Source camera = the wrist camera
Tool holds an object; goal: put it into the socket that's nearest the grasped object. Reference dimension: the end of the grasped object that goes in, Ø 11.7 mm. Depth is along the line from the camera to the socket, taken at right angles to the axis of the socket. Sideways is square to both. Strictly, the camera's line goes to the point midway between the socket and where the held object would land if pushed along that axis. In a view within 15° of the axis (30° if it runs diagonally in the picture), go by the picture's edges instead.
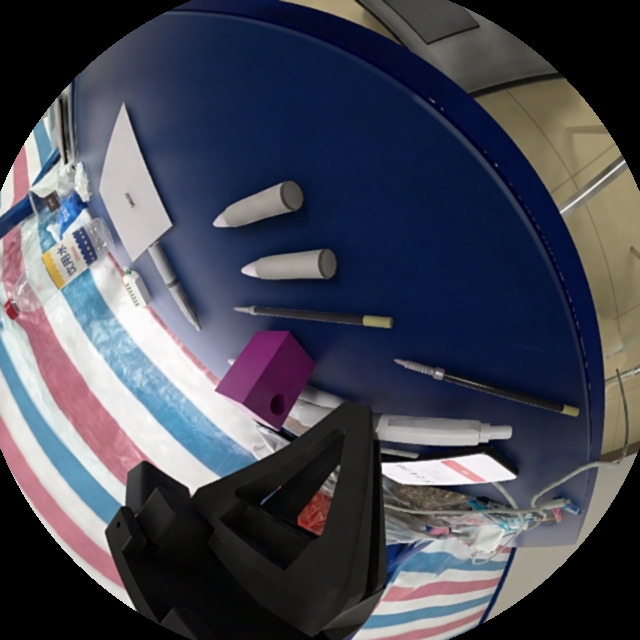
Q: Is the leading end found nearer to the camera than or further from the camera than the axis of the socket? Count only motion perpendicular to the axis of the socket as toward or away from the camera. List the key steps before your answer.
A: Leading end at [305, 414], socket at [279, 404]
Gap along the axis ≈ 19.6 mm
Pushed straight in, it lands at [281, 406]
Its miss has a component of 2.5 px further from the camera
Scale that way ≈ 1.28 px/mm
Offset = 2.5 / 1.28 = 2.0 mm
=> Further
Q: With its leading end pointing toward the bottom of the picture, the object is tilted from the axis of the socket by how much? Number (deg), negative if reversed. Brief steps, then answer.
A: Leading end at [305, 414]
50 mm back along its center line: [400, 428]
If it were straight, that would be at [397, 437]
The difference has a component of 9.4 px toward the top of the picture
At about 2.39 px/mm, that's 9.4 / 2.39 = 3.9 mm
Its rear end leans asin(3.9 / 50) = 4° that way, so its leading end points toward the bottom of the picture
=> +4
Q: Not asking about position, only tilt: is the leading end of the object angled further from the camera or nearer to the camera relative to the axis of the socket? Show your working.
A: Leading end at [305, 414]
50 mm back along its center line: [400, 428]
If it were straight, that would be at [397, 437]
The difference has a component of 1.9 px further from the camera
At about 0.74 px/mm, that's 1.9 / 0.74 = 2.6 mm
Its rear end leans asin(2.6 / 50) = 3° that way, so its leading end points nearer to the camera
=> Nearer
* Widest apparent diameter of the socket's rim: 22 px
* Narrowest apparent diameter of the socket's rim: 17 px
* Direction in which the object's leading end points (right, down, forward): [-0.81, 0.08, 0.57]
